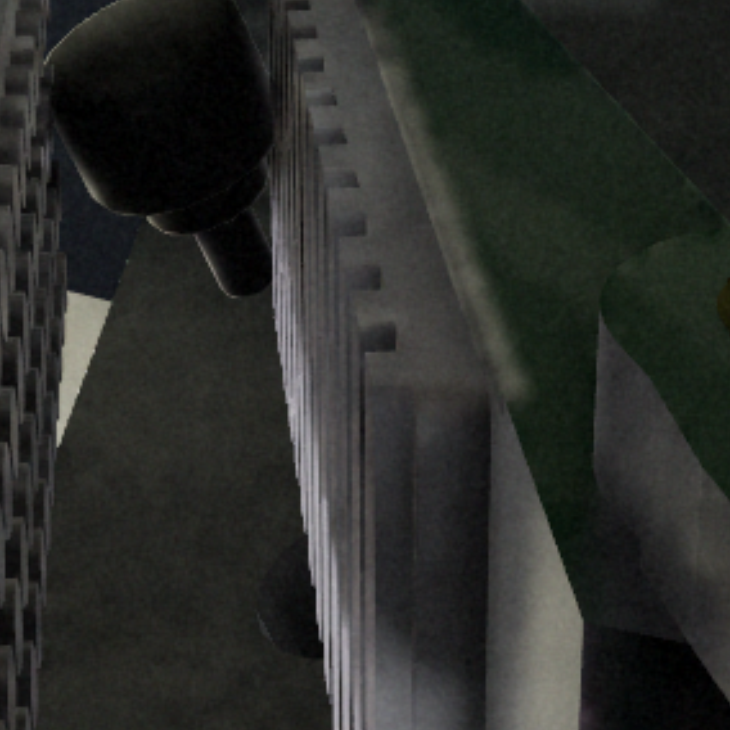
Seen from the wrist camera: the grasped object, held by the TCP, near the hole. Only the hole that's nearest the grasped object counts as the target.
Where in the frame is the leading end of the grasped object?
(252, 280)

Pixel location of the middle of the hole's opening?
(346, 583)

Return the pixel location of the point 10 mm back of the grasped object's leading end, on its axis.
(180, 135)

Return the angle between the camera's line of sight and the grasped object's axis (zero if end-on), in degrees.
56

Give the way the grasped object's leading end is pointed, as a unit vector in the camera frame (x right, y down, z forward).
[0.39, 0.76, 0.53]

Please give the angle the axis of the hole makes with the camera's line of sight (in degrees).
48

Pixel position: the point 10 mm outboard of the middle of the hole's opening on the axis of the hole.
(288, 468)

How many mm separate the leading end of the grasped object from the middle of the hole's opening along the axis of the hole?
24.9 mm

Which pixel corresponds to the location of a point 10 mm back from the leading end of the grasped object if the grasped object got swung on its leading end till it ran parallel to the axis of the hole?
(181, 134)

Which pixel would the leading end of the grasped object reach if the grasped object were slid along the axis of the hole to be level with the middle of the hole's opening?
(402, 592)

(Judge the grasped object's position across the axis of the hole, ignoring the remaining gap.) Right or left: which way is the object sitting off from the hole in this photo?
right

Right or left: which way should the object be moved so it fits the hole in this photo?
left

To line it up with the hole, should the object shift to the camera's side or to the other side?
the other side

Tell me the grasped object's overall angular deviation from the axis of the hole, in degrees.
1
